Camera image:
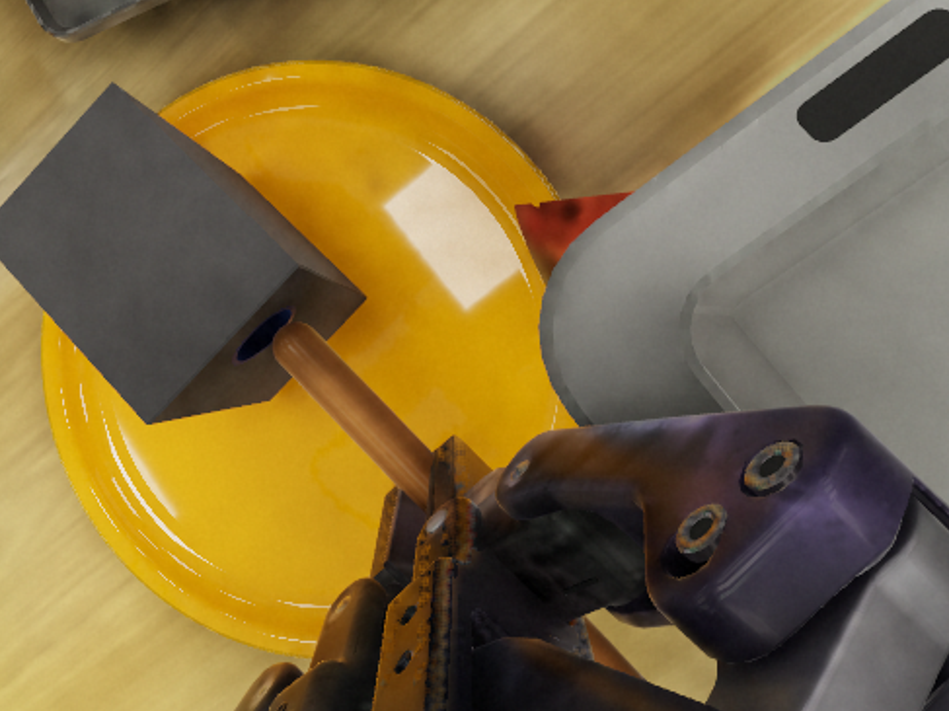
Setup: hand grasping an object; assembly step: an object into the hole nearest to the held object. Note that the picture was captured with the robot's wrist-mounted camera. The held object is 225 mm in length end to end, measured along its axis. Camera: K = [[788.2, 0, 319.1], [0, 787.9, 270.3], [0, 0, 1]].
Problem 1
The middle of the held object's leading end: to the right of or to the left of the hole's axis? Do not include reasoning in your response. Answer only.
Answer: Right
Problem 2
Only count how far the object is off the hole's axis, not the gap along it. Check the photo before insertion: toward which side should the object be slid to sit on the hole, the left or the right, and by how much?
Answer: The left, 3 mm
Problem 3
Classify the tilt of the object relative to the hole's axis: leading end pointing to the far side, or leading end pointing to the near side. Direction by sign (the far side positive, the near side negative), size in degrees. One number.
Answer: -8
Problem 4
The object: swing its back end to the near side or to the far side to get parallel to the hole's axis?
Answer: Near side
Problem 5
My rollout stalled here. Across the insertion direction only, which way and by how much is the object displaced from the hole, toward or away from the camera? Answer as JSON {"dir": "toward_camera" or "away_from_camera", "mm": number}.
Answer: {"dir": "toward_camera", "mm": 5}
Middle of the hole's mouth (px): (264, 335)
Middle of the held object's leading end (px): (279, 328)
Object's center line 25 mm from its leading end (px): (361, 413)
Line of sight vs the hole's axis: 77 degrees
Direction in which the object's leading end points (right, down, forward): [-0.70, -0.71, 0.10]
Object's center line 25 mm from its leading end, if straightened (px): (362, 412)
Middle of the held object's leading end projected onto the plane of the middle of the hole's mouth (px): (272, 320)
